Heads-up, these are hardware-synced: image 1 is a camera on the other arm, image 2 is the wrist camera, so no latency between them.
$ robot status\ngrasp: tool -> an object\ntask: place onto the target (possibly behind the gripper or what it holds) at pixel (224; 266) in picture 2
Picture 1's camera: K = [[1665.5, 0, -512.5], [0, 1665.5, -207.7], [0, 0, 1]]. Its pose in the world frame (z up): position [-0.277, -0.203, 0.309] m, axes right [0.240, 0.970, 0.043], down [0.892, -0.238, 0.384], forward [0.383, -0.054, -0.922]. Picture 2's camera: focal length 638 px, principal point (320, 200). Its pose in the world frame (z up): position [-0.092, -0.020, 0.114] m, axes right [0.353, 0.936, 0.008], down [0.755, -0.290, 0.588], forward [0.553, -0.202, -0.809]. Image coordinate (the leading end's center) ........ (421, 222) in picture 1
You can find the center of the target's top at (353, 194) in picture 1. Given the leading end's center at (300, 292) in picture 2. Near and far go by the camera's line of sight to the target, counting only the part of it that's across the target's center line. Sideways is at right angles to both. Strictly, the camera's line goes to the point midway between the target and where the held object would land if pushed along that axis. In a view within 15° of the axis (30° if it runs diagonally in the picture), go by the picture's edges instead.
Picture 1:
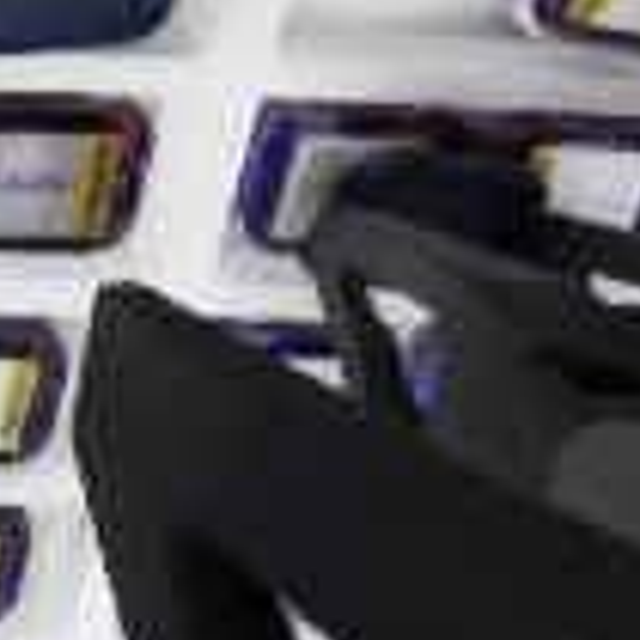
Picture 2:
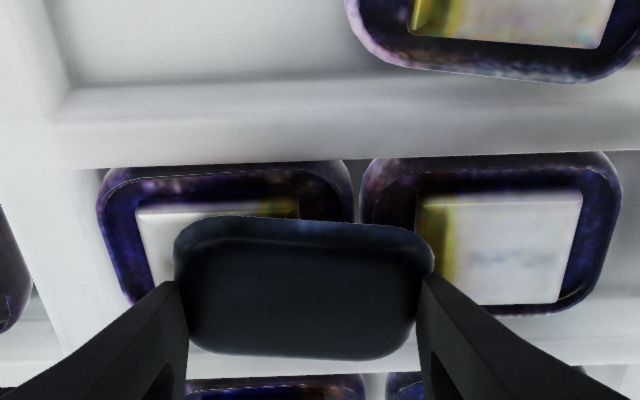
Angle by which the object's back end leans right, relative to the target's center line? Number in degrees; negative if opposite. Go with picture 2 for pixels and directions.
1

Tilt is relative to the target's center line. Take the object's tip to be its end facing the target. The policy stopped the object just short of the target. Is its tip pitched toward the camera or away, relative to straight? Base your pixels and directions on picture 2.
Its tip is pitched toward the camera.

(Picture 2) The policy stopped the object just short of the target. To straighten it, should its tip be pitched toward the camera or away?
Its tip should be pitched away from the camera.

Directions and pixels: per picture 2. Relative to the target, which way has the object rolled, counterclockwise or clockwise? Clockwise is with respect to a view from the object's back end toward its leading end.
Clockwise

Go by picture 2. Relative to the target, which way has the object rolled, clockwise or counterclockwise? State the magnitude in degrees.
9 deg clockwise

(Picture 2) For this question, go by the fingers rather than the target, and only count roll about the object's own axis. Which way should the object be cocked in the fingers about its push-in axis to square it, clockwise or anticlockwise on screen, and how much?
anticlockwise, 7°

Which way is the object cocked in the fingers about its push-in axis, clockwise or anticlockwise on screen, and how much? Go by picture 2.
clockwise, 7°

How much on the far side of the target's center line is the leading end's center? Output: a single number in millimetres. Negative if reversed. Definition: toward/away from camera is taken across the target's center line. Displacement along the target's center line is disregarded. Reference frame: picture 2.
2

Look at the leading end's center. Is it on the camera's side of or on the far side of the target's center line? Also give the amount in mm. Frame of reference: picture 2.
2 mm to the far side

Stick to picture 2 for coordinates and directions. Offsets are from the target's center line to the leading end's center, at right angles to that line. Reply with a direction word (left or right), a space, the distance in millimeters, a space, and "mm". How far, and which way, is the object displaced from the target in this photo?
right 14 mm

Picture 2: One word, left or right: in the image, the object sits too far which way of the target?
right

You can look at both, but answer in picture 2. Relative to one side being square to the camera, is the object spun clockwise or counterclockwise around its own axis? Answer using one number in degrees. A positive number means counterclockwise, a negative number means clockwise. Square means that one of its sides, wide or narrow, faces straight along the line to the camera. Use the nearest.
-4

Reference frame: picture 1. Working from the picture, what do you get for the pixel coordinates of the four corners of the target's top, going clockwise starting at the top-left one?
(302, 139), (438, 143), (402, 248), (271, 244)

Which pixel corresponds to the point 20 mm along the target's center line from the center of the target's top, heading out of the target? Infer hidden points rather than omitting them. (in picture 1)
(405, 255)

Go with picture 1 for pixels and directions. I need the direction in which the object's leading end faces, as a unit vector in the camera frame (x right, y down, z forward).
[-0.03, -0.50, 0.87]

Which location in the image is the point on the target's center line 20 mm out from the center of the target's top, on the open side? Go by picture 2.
(210, 349)

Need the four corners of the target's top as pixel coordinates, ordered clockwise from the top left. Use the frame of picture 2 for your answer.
(131, 213), (297, 205), (307, 313), (161, 319)

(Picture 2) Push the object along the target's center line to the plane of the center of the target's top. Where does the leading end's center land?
(300, 279)

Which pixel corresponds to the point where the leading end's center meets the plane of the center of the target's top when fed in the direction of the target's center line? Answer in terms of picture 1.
(411, 212)

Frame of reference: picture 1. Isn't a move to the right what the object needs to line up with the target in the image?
No
